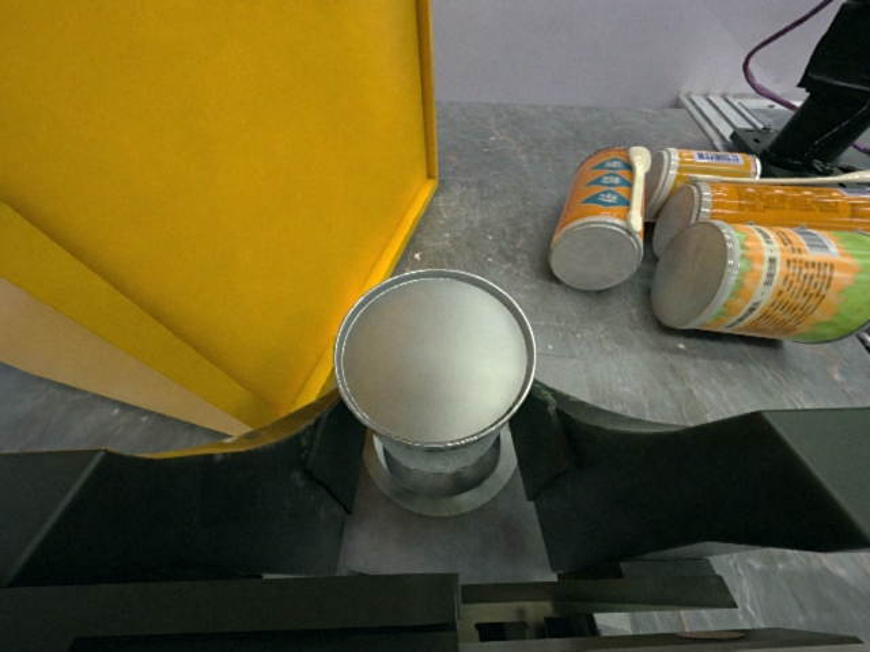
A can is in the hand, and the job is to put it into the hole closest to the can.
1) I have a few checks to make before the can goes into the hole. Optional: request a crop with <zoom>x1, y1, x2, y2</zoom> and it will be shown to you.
<zoom>230, 280, 560, 610</zoom>
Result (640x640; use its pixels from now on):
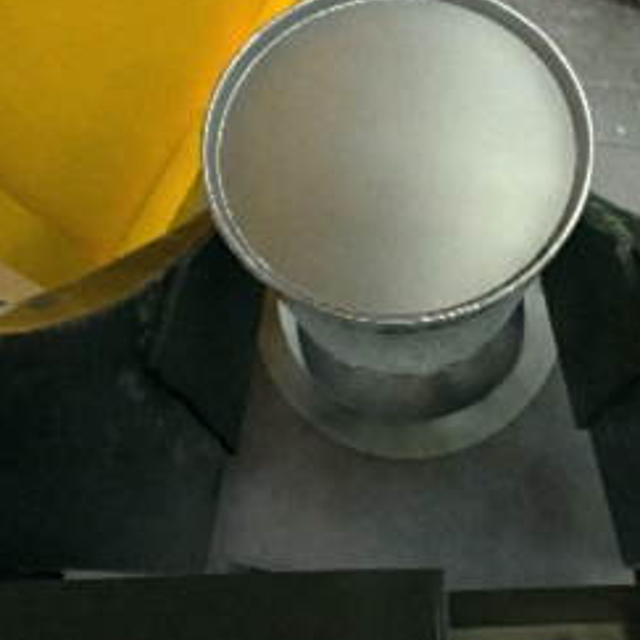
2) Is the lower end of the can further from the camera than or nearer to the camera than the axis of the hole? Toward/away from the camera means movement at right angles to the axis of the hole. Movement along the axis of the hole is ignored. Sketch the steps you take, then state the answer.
Bottom at [402, 240], hole at [407, 272]
Gap along the axis ≈ 8.0 mm
Pushed straight in, it lands at [403, 251]
Its miss has a component of 21.1 px further from the camera
Scale that way ≈ 3.52 px/mm
Offset = 21.1 / 3.52 = 6.0 mm
Answer: further
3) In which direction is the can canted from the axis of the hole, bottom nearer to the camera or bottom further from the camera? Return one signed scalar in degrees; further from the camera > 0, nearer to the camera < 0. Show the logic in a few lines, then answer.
Bottom at [402, 240]
50 mm back along its center line: [397, 157]
If it were straight, that would be at [393, 140]
The difference has a component of 16.9 px nearer to the camera
At about 4.33 px/mm, that's 16.9 / 4.33 = 3.9 mm
Its back end leans asin(3.9 / 50) = 4° that way, so its bottom points further from the camera
Answer: 4
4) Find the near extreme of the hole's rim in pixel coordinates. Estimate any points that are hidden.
[419, 421]
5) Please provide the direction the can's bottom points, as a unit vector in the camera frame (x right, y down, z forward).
[0.02, 0.55, 0.83]
